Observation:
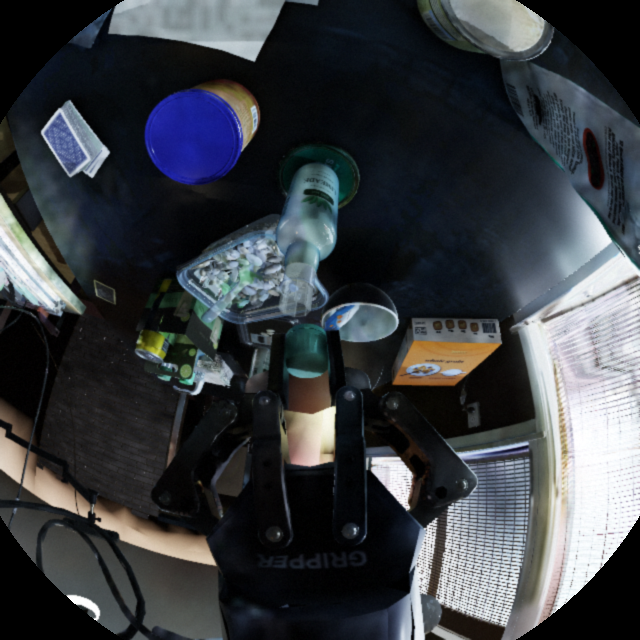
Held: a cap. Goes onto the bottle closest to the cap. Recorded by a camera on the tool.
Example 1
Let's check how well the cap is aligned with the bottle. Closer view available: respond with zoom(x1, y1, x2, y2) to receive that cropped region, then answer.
zoom(240, 260, 360, 380)
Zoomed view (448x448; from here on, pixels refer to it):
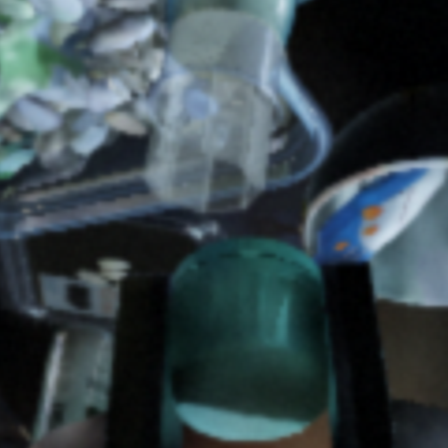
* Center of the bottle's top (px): [202, 183]
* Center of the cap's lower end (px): [247, 291]
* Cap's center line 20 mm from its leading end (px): [250, 392]
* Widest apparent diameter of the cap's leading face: 155 px
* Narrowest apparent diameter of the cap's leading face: 103 px
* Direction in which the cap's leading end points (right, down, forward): [-0.05, -0.70, 0.71]
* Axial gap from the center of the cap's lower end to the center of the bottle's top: 19.0 mm
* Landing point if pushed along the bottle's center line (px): [259, 190]
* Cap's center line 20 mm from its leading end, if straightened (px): [234, 408]
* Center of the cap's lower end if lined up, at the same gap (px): [188, 283]

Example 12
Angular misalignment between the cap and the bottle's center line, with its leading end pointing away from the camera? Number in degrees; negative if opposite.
16

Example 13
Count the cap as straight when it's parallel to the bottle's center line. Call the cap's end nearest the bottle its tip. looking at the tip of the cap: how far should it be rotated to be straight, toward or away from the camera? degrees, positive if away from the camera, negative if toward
-16°

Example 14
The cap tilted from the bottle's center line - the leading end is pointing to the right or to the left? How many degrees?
Left, 5 degrees

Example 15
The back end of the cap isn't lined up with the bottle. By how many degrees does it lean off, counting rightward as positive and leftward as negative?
+5°
